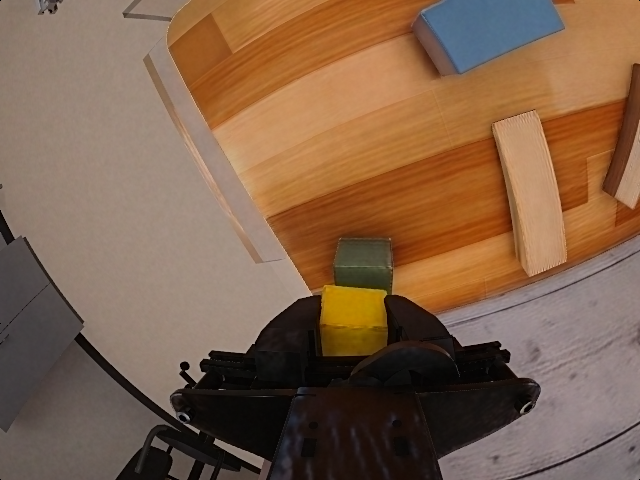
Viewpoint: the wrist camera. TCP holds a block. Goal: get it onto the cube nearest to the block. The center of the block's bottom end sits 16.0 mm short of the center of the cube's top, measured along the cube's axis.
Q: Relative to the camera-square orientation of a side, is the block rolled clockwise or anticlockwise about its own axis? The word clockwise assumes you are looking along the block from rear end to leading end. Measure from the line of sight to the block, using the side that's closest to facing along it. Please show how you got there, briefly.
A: Across its leading end, its midline runs from (321,309) to (381,314)
Square to the camera, that would run from (321,312) to (381,310)
So it's rolled about 8° clockwise
So: clockwise
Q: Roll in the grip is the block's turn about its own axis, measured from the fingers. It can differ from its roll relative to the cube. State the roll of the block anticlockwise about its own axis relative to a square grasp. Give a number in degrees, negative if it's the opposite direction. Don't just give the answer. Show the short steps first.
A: Across its leading end, its midline runs from (321,309) to (381,314)
Square in the fingers, that would run from (321,313) to (381,310)
So it's rolled about 9° clockwise
So: -9
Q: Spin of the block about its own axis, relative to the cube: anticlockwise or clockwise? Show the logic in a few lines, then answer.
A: Across its leading end, its midline runs from (321,309) to (381,314)
Matched to the cube, that would run from (321,313) to (381,310)
So it's rolled about 9° clockwise
So: clockwise
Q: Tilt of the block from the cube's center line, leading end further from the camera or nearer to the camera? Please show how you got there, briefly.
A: Leading end at (351,312)
20 mm back along its center line: (352,340)
If it were straight, that would be at (347,345)
The difference has a component of 4.7 px nearer to the camera
At about 1.43 px/mm, that's 4.7 / 1.43 = 3.3 mm
Its rear end leans asin(3.3 / 20) = 9° that way, so its leading end points further from the camera
So: further
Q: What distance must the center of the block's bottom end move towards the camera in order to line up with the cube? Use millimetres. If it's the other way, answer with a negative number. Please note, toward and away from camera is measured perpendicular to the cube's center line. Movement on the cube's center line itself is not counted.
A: +1.0
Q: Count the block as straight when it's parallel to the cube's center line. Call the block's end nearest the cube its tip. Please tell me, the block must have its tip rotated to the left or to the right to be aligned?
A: To the right.
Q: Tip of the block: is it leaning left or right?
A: Left.
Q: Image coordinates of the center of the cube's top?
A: (363,289)
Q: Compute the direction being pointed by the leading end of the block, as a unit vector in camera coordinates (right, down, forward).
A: [0.08, -0.37, 0.93]
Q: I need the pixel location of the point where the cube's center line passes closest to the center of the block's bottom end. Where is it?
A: (361,311)
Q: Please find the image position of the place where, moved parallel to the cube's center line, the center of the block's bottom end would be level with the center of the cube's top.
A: (354,290)
